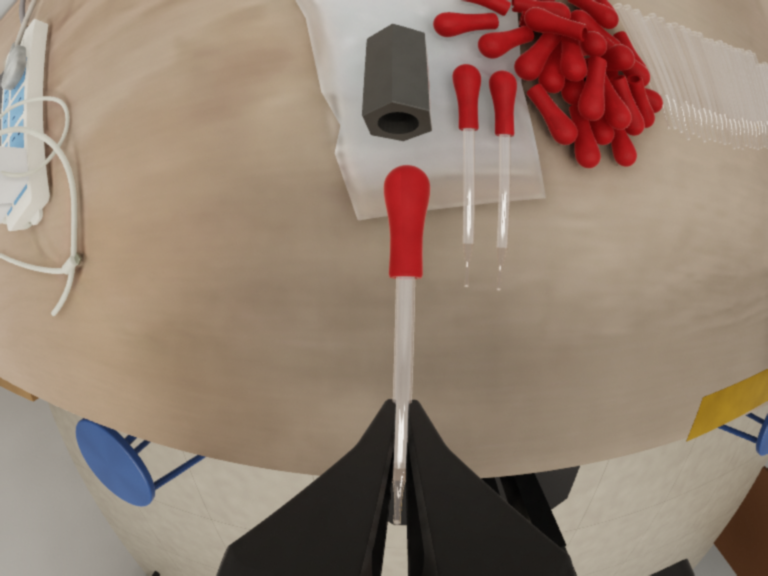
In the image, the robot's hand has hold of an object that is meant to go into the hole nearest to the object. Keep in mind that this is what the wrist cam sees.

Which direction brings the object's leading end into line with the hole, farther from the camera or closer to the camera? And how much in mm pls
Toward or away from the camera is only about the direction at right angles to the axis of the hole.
Farther, 9.5 mm
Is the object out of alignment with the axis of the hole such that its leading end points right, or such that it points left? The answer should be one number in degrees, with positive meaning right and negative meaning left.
1
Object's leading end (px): [407, 167]
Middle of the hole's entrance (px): [398, 123]
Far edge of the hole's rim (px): [398, 134]
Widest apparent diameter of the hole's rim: 42 px
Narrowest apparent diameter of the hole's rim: 22 px
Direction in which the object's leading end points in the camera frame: [0.03, -1.00, 0.09]
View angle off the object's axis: 64°
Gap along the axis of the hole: 24.1 mm
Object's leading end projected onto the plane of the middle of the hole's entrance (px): [406, 109]
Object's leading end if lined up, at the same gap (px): [398, 178]
